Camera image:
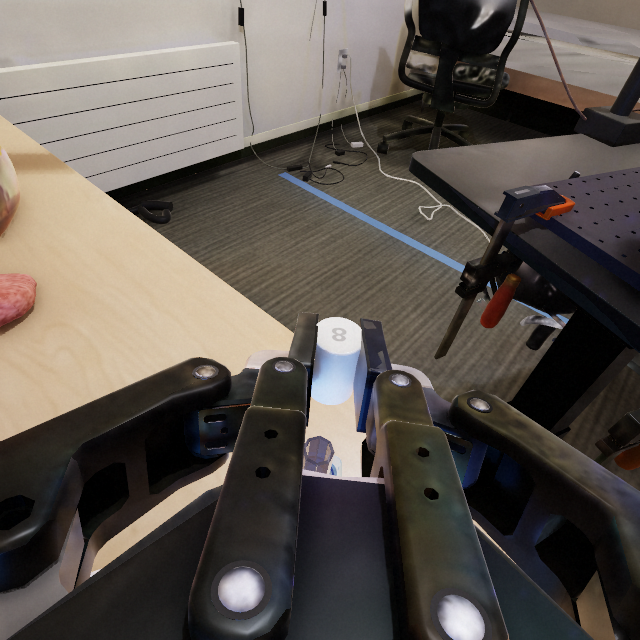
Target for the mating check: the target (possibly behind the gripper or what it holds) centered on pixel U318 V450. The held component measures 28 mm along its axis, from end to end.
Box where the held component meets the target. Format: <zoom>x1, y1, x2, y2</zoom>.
<zoom>220, 280, 430, 490</zoom>
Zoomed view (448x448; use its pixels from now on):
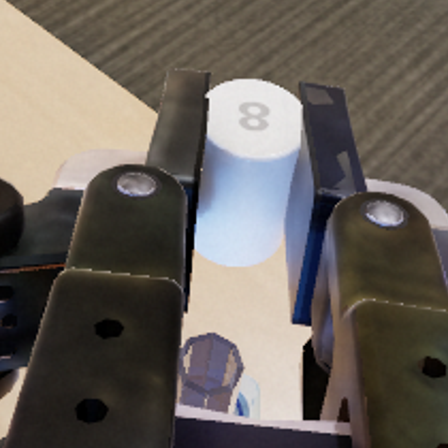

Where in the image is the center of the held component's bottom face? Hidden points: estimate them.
x=233, y=224

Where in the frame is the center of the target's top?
x=209, y=363

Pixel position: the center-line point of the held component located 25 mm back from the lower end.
x=252, y=127

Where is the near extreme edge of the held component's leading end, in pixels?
x=226, y=266

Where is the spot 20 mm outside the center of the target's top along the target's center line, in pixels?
x=219, y=310

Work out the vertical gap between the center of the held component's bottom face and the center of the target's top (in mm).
33 mm

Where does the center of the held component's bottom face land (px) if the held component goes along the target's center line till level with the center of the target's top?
x=216, y=321

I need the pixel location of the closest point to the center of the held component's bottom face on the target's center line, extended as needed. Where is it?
x=227, y=268

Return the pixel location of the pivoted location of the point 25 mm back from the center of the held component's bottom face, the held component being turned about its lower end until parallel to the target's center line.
x=251, y=128

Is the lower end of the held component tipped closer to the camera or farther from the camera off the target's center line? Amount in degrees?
closer, 1°

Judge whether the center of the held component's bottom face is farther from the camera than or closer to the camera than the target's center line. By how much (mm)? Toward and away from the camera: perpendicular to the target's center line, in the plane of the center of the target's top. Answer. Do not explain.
farther, 9 mm
